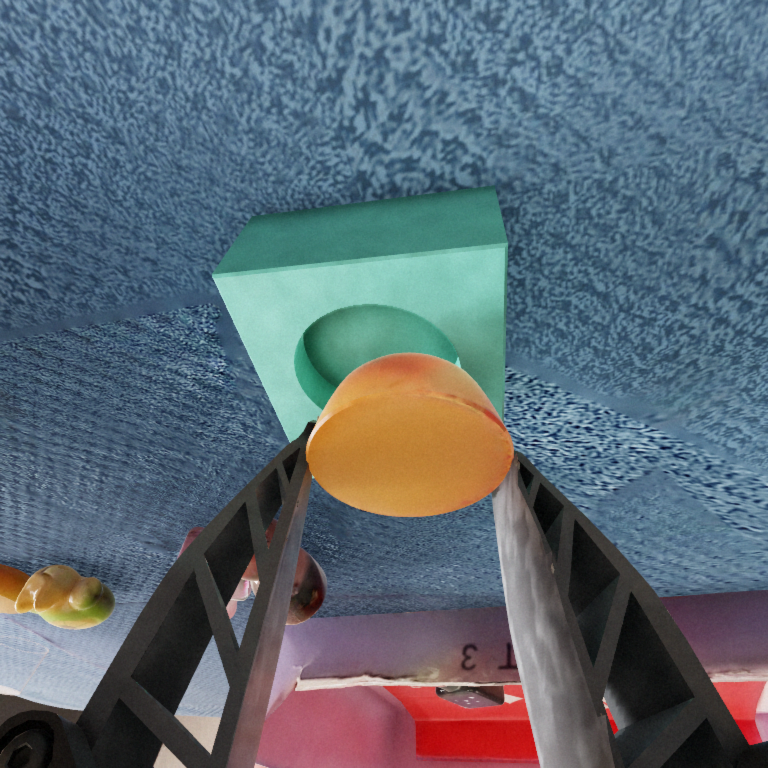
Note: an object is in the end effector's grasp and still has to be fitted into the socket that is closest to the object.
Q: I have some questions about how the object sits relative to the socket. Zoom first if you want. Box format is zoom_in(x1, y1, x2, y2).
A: zoom_in(200, 190, 590, 580)
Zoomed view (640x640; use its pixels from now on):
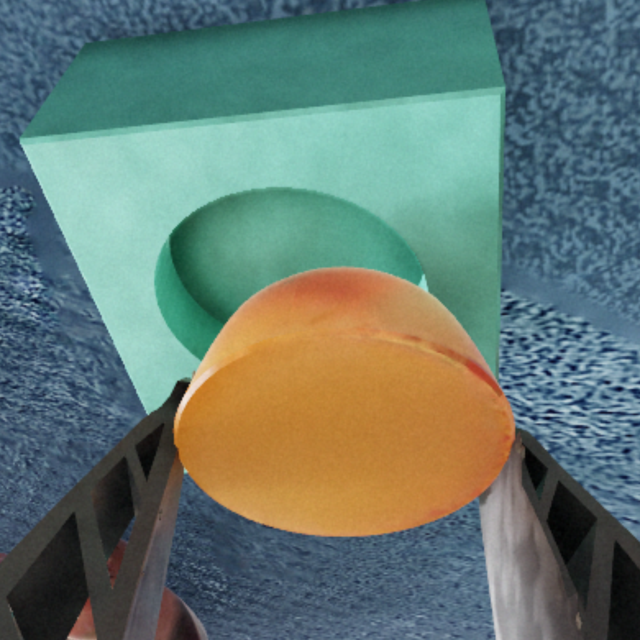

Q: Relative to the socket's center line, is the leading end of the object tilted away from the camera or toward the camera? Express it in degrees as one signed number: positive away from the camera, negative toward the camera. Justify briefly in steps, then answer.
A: Leading end at (340, 349)
10 mm back along its center line: (342, 407)
If it were straight, that would be at (337, 407)
The difference has a component of 0.2 px away from the camera
At about 5.18 px/mm, that's 0.2 / 5.18 = 0.0 mm
Its rear end leans asin(0.0 / 10) = 0° that way
So: 0

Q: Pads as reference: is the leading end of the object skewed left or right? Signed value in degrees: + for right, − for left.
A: 0

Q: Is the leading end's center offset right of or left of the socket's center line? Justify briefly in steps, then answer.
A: Leading end at (340, 349), socket at (289, 302)
Gap along the axis ≈ 7.4 mm
Pushed straight in, it lands at (343, 311)
Its miss has a component of 54.4 px right
Scale that way ≈ 7.1 px/mm
Offset = 54.4 / 7.1 = 7.7 mm
So: right

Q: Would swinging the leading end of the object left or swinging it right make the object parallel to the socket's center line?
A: right
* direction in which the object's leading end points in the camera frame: [0.02, -0.70, 0.72]
